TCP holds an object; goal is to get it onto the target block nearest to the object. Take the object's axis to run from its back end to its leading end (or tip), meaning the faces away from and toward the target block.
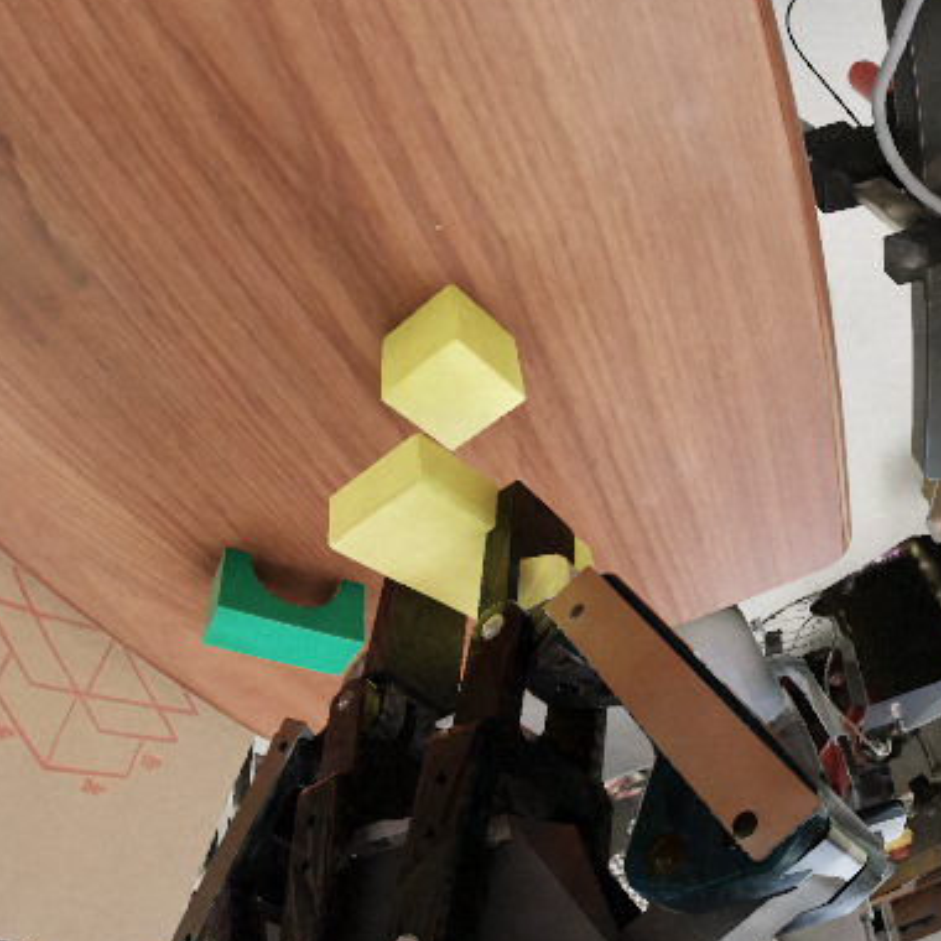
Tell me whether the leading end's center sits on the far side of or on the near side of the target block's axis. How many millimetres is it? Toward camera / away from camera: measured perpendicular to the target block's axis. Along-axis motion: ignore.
far side, 2 mm

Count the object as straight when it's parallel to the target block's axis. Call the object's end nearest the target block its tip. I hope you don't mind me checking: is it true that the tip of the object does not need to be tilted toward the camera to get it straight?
Yes

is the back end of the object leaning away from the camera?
yes

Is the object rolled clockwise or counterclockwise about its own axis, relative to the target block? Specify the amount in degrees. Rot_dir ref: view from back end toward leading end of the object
counterclockwise, 1 degree

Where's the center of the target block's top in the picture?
(454, 399)

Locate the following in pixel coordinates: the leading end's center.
(466, 522)

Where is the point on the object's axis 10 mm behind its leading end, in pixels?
(470, 557)

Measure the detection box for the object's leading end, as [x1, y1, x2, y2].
[327, 428, 590, 591]

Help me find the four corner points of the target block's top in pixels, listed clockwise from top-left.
(378, 399), (457, 337), (528, 400), (451, 455)

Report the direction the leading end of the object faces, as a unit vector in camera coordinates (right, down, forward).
[-0.14, -0.74, 0.66]

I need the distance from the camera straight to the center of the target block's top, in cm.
20.2 cm

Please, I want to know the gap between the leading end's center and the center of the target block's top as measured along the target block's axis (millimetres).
42 mm

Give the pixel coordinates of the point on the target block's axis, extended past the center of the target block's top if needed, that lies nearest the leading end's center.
(465, 515)

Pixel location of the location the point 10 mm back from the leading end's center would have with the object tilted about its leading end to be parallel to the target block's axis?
(470, 555)
